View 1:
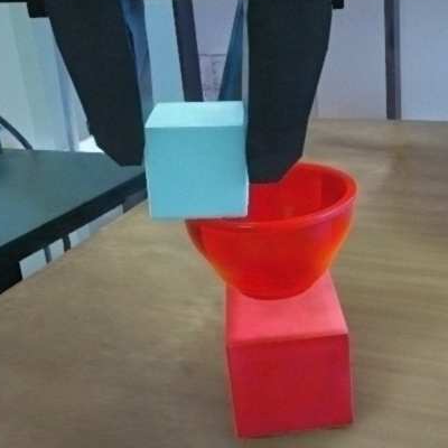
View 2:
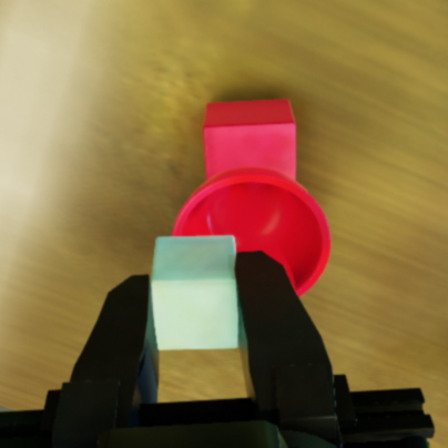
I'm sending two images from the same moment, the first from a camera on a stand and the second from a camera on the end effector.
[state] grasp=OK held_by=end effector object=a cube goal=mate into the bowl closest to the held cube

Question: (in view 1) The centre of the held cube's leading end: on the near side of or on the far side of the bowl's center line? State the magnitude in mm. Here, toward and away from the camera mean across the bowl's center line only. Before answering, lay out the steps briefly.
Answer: View 1: leading end at [202, 201], bowl at [267, 190]
View 2: leading end at [196, 268], bowl at [250, 247]
Let g be the gap along the axis, d the offset away from view 1's camera, and s the offset to the right in view 1
s ≈ -16.8 mm
In view 1 it looks -1.4 mm out along the axis: 0.94 g + 0.35 d + 0.02 s = -1.4
In view 2 it looks 5.7 mm out along the axis: 0.51 g - 0.86 d - 0.02 s = 5.7
Solving: g = 1.0 mm, d = -5.7 mm
Final answer: near side, 5.7 mm
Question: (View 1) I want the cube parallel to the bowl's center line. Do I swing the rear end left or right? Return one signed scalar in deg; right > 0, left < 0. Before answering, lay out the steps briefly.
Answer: Leading end at [202, 201]
20 mm back along its center line: [198, 125]
If it were straight, that would be at [193, 125]
The difference has a component of 4.7 px right
At about 4.15 px/mm, that's 4.7 / 4.15 = 1.1 mm
Its rear end leans asin(1.1 / 20) = 3° that way, so its leading end points left
Final answer: -3
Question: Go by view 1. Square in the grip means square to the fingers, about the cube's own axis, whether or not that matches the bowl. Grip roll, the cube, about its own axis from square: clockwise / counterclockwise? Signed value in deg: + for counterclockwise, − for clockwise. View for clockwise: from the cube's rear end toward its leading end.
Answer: -3
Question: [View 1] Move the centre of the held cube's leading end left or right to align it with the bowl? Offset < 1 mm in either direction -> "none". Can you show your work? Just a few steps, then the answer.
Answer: Leading end at [202, 201], bowl at [267, 190]
Gap along the axis ≈ 0.9 mm
Pushed straight in, it lands at [203, 204]
Its miss has a component of 65.2 px left
Scale that way ≈ 3.87 px/mm
Offset = 65.2 / 3.87 = 16.8 mm
Final answer: right
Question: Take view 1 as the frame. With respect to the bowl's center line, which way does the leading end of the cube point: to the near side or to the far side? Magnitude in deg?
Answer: far side, 1°
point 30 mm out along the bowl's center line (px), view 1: [257, 77]
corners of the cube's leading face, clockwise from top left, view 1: [163, 186], [249, 183], [247, 218], [149, 221]
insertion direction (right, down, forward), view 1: [0.07, 0.94, 0.33]
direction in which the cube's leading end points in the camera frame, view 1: [0.01, 0.94, 0.34]
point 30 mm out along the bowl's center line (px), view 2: [253, 308]
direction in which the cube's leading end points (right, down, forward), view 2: [-0.01, -0.46, 0.89]
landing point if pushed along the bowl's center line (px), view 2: [196, 266]
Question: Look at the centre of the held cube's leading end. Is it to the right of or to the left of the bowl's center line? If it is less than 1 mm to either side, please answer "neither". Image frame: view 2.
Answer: left
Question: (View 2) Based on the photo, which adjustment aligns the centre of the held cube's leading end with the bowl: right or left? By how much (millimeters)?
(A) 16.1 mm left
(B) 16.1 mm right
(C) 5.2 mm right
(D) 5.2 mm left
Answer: B
